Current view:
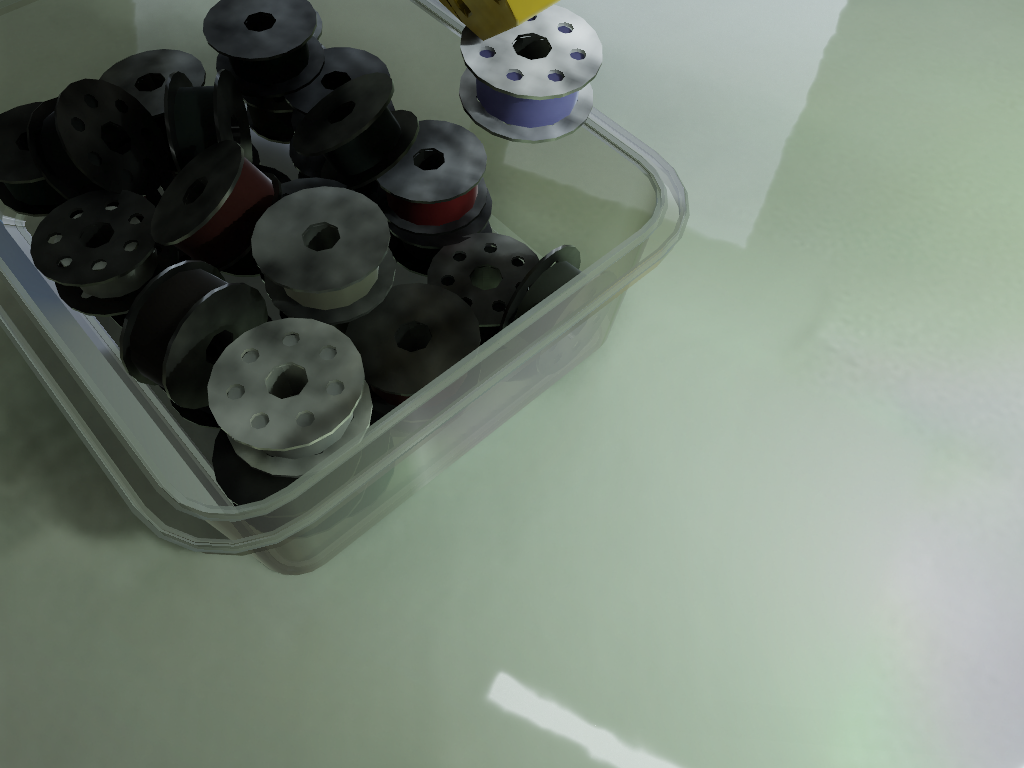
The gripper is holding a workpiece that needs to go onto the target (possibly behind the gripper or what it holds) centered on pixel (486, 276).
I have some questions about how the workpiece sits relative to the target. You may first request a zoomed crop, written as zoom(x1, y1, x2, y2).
zoom(290, 0, 700, 410)
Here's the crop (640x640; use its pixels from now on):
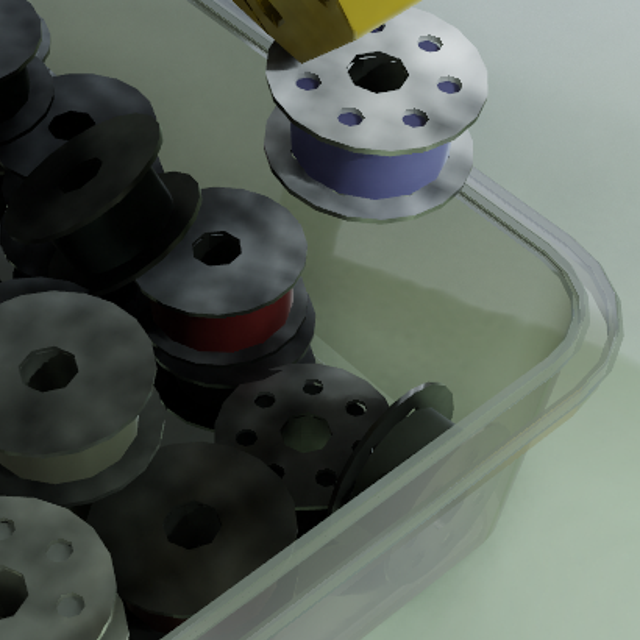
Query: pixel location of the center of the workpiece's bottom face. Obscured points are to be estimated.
[368, 147]
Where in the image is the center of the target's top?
[306, 432]
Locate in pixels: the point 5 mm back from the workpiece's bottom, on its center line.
[373, 105]
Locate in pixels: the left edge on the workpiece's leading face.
[263, 140]
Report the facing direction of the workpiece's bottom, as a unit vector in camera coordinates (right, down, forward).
[-0.08, 0.48, 0.87]
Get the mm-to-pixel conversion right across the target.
8.8
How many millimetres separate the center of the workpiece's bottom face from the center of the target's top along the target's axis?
28 mm
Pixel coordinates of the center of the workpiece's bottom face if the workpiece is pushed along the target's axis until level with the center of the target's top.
[360, 345]
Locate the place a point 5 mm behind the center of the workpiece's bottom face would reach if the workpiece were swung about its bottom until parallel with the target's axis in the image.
[370, 104]
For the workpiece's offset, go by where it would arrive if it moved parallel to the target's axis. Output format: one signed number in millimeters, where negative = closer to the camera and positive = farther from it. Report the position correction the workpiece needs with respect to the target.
-13
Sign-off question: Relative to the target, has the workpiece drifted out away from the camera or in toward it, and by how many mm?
Out away from the camera, 13 mm
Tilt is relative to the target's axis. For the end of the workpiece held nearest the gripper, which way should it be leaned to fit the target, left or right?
left
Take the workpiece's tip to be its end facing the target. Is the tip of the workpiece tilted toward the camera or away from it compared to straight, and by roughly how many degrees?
Away from the camera, 3°
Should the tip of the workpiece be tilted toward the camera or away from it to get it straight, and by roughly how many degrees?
Toward the camera, 3°
